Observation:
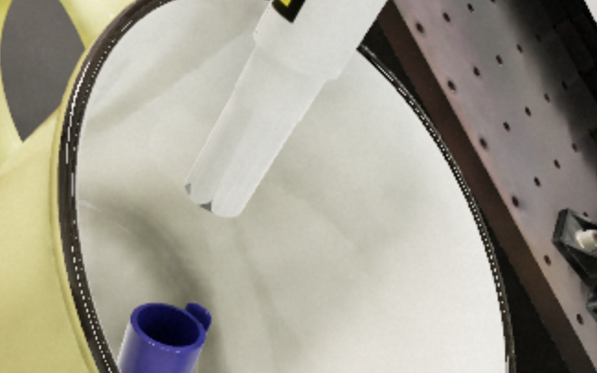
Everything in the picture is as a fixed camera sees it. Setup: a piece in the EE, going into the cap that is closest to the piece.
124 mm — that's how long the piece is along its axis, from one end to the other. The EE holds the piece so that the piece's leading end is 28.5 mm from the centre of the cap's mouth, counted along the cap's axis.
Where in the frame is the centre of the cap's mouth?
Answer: (168, 325)
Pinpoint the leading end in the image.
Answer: (213, 196)
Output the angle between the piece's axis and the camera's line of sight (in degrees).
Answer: 61 degrees
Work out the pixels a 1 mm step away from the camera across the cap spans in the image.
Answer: 2.8
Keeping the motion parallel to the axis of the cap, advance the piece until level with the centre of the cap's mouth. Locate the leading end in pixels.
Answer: (172, 315)
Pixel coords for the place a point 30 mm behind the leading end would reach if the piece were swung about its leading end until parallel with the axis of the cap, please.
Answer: (267, 37)
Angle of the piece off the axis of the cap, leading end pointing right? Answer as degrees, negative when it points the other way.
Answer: -10
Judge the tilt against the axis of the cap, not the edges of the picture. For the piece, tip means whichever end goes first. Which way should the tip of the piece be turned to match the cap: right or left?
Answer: Right
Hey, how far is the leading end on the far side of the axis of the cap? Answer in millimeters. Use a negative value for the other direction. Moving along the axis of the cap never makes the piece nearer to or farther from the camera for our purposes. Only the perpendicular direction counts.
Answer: 3.9
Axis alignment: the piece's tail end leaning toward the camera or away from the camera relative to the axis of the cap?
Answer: Toward
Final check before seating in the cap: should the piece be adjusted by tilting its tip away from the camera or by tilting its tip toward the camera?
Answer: It should be adjusted by tilting its tip 6° toward the camera.
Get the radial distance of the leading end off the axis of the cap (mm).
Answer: 3.9 mm
